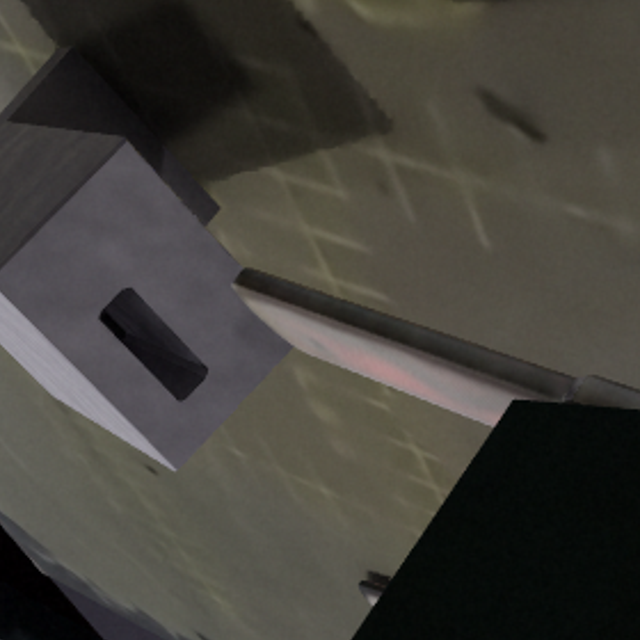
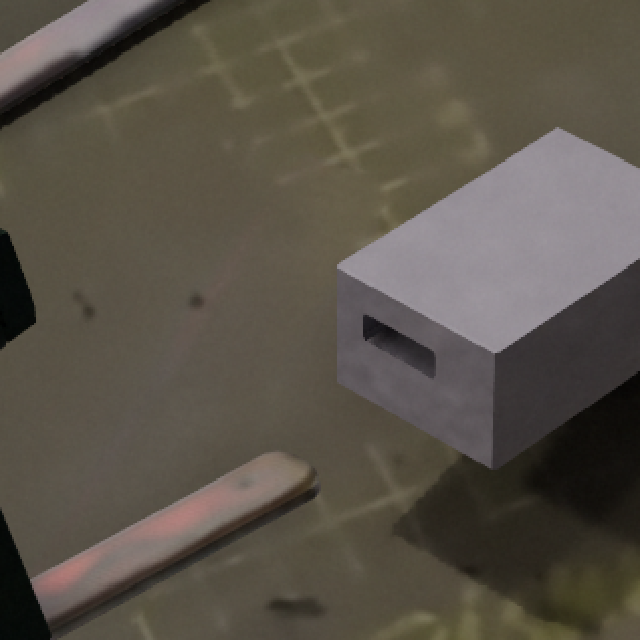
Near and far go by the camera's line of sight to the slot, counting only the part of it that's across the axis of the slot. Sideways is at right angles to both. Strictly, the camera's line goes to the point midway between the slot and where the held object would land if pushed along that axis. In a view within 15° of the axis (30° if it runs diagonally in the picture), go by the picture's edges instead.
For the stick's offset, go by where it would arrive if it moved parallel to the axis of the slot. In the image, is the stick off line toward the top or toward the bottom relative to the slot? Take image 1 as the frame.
Toward the top
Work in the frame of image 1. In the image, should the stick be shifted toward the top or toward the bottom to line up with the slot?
Toward the bottom
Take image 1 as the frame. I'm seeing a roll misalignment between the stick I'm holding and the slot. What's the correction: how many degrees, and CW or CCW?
5° CW
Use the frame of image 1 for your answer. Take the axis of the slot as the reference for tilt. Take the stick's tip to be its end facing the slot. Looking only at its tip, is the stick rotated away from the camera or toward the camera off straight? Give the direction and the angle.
Toward the camera, 9°
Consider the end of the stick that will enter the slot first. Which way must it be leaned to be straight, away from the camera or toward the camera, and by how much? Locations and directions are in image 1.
Away from the camera, 9°
